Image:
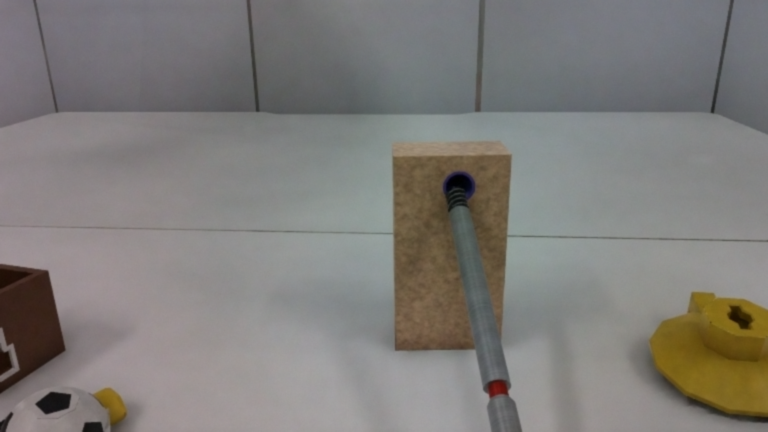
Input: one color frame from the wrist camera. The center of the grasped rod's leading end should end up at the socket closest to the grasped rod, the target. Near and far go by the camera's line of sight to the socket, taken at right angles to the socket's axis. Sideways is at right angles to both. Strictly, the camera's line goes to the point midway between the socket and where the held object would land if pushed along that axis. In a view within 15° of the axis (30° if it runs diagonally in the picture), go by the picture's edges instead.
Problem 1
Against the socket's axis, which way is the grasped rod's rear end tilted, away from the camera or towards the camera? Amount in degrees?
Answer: 22° away
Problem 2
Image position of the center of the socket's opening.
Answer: (459, 187)
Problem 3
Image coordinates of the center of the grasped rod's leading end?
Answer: (454, 191)
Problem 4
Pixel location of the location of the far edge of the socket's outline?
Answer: (464, 198)
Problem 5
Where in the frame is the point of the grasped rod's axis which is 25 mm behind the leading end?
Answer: (462, 225)
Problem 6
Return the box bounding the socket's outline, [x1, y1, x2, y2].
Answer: [446, 174, 472, 199]
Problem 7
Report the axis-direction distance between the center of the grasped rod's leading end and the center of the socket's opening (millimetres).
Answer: 5
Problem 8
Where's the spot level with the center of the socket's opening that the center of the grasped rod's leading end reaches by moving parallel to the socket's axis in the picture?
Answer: (453, 188)
